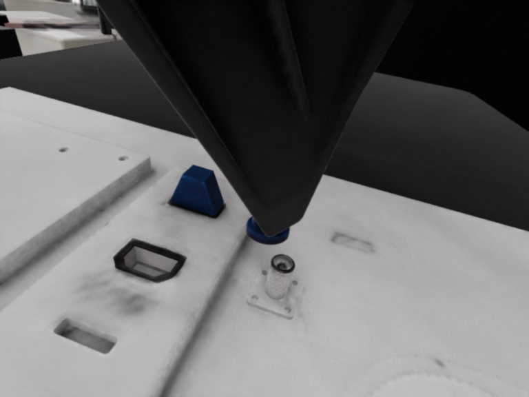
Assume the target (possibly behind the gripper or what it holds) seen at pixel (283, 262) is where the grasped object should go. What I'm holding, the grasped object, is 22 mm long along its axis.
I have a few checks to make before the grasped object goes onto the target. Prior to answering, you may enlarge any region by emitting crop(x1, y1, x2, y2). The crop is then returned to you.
crop(220, 200, 320, 300)
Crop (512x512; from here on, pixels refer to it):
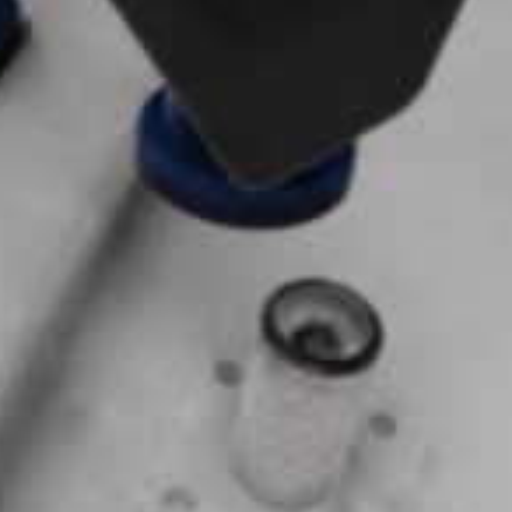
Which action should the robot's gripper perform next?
Swing the grasped object's upper end 3.3 degrees right and 7.8 degrees to the near side, pivoting on its leading end. Shift the grasped object 7.7 mm right and 2.8 mm to the near side. Then push it straight on.
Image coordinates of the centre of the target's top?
[323, 321]
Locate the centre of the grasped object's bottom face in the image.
[242, 167]
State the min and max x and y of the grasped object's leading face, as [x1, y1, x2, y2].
[133, 107, 350, 234]
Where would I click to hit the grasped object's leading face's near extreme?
[221, 230]
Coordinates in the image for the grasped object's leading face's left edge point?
[136, 145]
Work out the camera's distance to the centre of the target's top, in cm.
10.2 cm
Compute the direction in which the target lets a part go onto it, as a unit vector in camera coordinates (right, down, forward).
[-0.15, 0.80, 0.58]
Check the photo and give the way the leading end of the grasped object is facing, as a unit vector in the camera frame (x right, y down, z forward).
[-0.12, 0.88, 0.46]
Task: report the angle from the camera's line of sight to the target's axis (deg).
43.3 degrees
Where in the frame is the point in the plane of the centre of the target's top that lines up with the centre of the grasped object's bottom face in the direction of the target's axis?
[222, 263]
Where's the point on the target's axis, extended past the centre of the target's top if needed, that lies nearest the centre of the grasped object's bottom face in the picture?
[350, 225]
